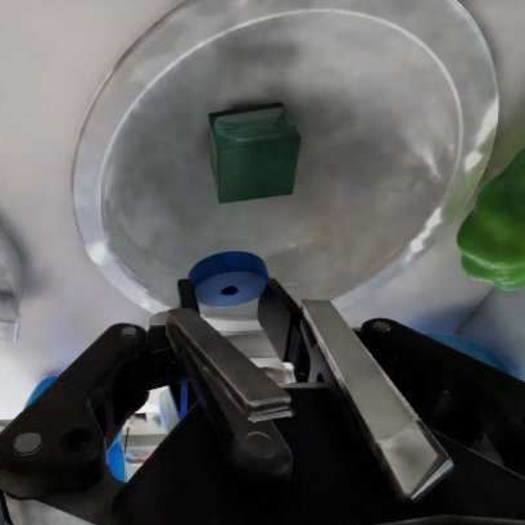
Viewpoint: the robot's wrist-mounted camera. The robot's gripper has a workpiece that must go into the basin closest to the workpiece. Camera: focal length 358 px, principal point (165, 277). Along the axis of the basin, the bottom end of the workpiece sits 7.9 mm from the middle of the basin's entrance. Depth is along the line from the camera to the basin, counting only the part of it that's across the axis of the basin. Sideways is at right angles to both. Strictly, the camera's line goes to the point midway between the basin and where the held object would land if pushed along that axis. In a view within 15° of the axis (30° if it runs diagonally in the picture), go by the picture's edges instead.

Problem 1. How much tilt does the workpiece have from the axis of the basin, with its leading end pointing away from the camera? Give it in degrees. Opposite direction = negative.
-13
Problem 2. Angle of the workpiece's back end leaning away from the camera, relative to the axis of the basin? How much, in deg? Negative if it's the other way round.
13
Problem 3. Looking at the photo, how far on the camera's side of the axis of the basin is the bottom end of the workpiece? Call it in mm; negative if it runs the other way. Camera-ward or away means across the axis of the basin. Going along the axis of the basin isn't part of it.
-17.5
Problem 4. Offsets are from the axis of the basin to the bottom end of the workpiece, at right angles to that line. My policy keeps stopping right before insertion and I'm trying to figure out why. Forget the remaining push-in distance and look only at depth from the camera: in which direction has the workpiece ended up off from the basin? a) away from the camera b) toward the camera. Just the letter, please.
a
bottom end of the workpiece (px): (226, 271)
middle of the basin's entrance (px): (268, 217)
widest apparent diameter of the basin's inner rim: 378 px
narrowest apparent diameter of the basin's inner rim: 284 px
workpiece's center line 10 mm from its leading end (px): (229, 290)
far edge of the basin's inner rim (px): (287, 314)
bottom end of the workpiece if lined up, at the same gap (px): (273, 229)
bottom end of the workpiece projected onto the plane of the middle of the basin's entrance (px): (223, 260)
